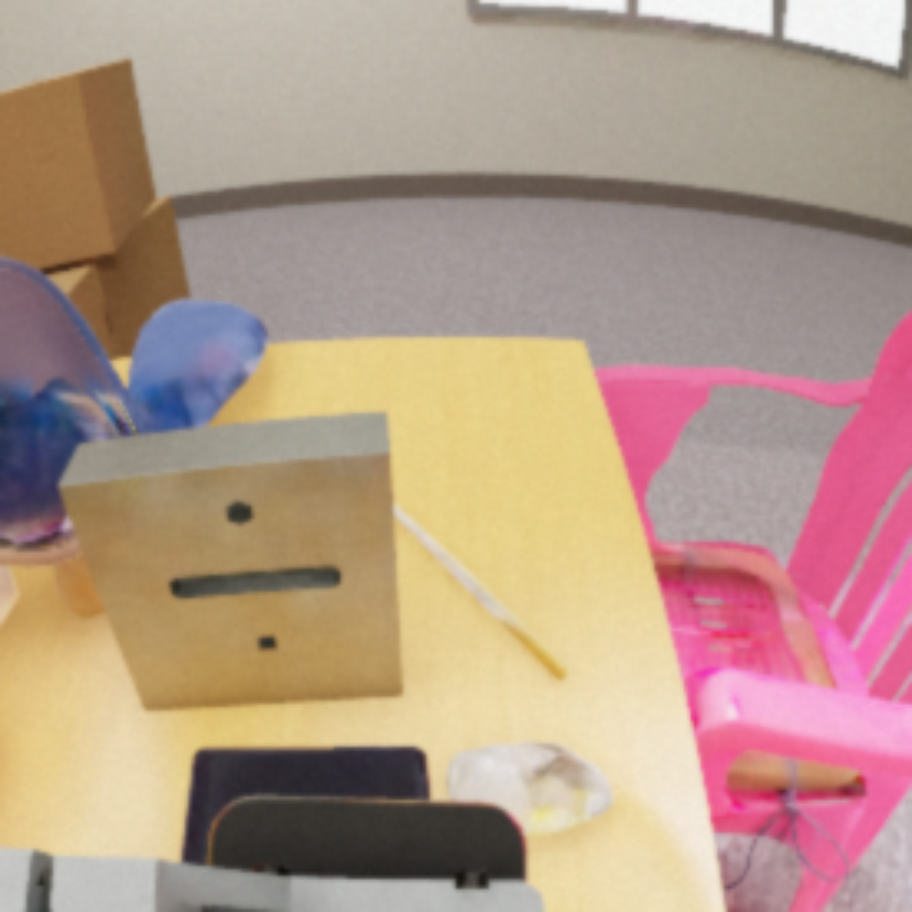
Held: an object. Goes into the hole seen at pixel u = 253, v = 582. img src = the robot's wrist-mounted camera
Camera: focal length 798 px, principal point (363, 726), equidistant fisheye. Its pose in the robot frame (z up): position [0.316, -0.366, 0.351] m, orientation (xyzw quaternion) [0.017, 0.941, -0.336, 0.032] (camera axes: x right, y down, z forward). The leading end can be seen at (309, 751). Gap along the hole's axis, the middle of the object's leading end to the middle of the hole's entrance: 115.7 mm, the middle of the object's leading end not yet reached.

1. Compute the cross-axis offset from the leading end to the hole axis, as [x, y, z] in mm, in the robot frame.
[32.3, 0.0, -23.8]

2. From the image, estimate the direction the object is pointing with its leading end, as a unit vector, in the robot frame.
[0.02, -1.00, 0.00]

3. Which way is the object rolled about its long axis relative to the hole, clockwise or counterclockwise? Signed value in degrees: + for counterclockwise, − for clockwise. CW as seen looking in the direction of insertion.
-5

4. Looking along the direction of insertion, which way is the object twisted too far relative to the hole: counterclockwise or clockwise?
clockwise

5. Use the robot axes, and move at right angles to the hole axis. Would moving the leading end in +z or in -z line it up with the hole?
-z

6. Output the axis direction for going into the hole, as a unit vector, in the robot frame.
[0.00, -1.00, 0.00]

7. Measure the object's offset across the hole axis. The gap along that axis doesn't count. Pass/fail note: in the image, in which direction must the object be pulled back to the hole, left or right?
Left

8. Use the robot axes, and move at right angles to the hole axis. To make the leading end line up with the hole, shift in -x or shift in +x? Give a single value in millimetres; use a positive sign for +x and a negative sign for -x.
32.3

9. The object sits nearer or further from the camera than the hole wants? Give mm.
Nearer, 30.1 mm.

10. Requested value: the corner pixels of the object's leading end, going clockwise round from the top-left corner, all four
(195, 744), (423, 742), (421, 758), (198, 759)

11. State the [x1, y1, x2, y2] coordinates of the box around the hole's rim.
[171, 566, 340, 598]

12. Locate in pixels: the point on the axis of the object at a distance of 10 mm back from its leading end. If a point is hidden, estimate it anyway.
(309, 776)

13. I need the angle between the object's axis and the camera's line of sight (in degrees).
52 degrees

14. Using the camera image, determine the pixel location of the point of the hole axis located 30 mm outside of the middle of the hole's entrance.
(247, 628)

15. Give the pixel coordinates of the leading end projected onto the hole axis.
(227, 797)

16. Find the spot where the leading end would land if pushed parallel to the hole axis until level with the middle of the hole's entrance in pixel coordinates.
(319, 534)
